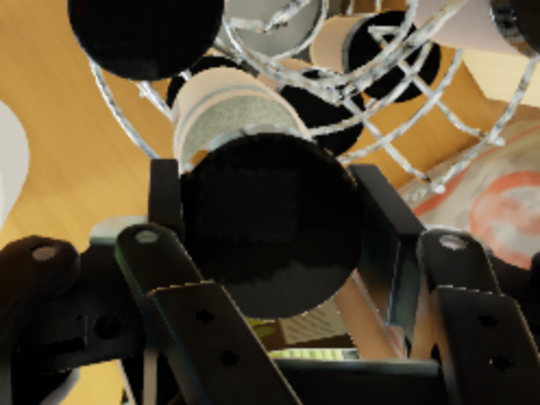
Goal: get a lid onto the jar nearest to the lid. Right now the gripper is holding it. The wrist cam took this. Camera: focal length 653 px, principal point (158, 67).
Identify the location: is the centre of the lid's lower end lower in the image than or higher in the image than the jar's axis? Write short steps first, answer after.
Leading end at (262, 212), jar at (241, 151)
Gap along the axis ≈ 41.3 mm
Pushed straight on, it lands at (242, 172)
Its miss has a component of 20.1 px toward the bottom of the picture
Scale that way ≈ 3.13 px/mm
Offset = 20.1 / 3.13 = 6.4 mm
Final answer: Lower
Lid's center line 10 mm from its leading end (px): (267, 225)
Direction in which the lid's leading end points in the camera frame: [0.02, -0.08, 1.00]
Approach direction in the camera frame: [0.01, -0.09, 1.00]
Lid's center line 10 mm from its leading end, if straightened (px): (268, 225)
